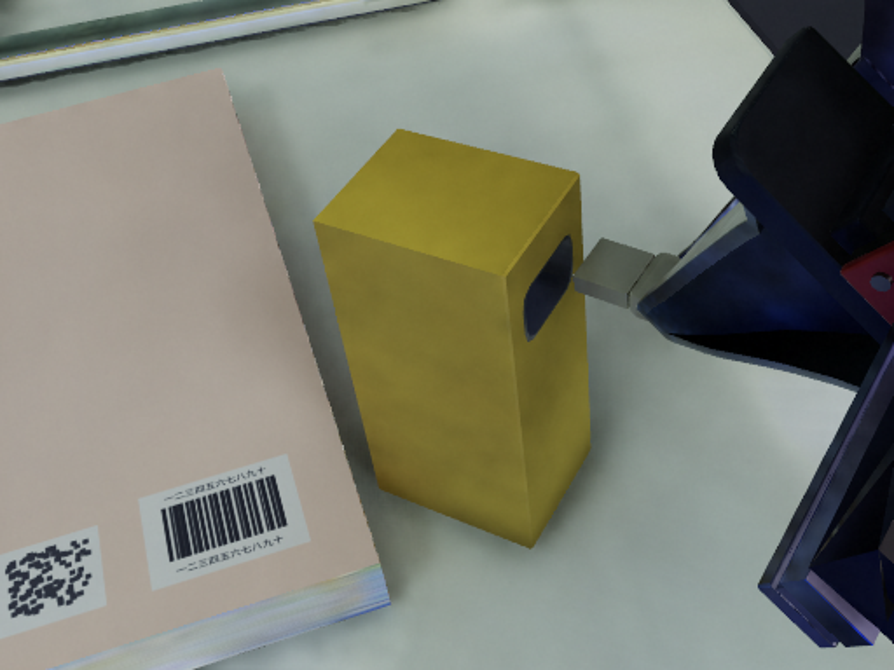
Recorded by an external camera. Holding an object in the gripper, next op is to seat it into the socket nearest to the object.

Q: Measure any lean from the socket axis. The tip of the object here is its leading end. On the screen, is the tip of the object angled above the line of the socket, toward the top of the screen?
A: Yes
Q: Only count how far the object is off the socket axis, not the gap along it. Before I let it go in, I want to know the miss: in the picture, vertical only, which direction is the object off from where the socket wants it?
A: Up
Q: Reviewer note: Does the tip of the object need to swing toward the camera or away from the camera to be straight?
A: The tip needs to swing 3° toward the camera.
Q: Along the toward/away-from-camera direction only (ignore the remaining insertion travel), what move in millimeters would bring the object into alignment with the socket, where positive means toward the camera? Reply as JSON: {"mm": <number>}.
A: {"mm": 5.1}
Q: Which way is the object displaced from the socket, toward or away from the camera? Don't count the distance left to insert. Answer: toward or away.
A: away
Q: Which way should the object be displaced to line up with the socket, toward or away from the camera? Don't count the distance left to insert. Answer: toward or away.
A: toward
